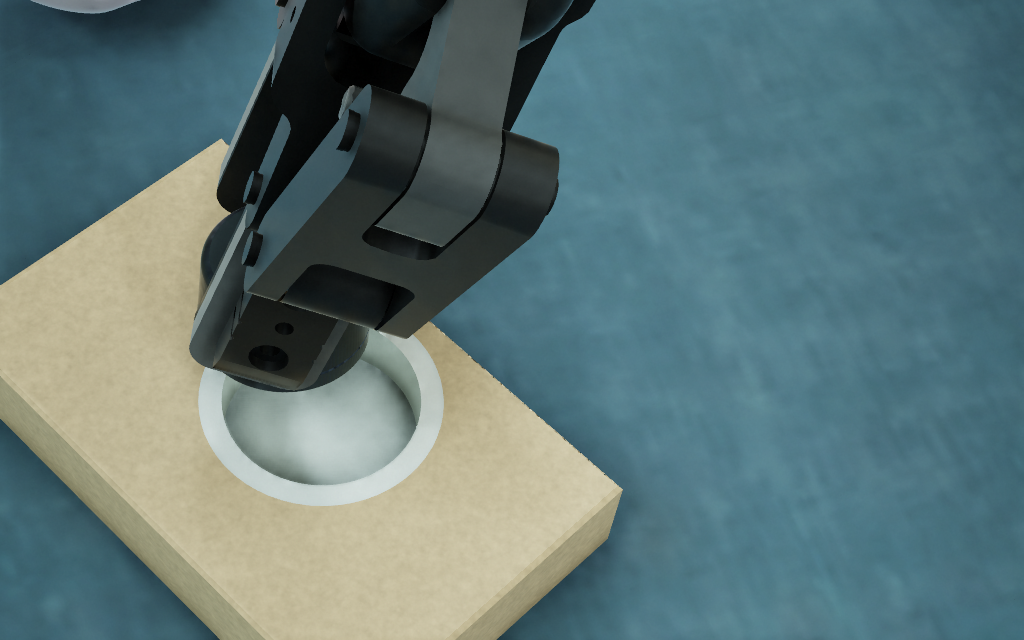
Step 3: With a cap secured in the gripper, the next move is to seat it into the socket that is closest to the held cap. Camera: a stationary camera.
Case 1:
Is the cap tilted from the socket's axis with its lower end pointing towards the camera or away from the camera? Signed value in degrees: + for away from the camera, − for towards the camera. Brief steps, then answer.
Lower end at [284, 327]
10 mm back along its center line: [285, 290]
If it were straight, that would be at [284, 295]
The difference has a component of 5.0 px away from the camera
At about 4.66 px/mm, that's 5.0 / 4.66 = 1.1 mm
Its back end leans asin(1.1 / 10) = 6° that way, so its lower end points towards the camera
Final answer: -6

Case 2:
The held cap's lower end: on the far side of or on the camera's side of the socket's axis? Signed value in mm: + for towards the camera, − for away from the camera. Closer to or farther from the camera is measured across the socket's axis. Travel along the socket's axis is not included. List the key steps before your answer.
Lower end at [284, 327], socket at [321, 398]
Gap along the axis ≈ 2.9 mm
Pushed straight in, it lands at [284, 336]
Its miss has a component of 61.4 px away from the camera
Scale that way ≈ 4.69 px/mm
Offset = 61.4 / 4.69 = 13.1 mm
Final answer: -13.1
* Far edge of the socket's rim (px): [323, 316]
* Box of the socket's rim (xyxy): [221, 317, 421, 485]
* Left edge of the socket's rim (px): [221, 396]
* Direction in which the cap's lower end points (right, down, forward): [-0.11, 0.65, 0.75]
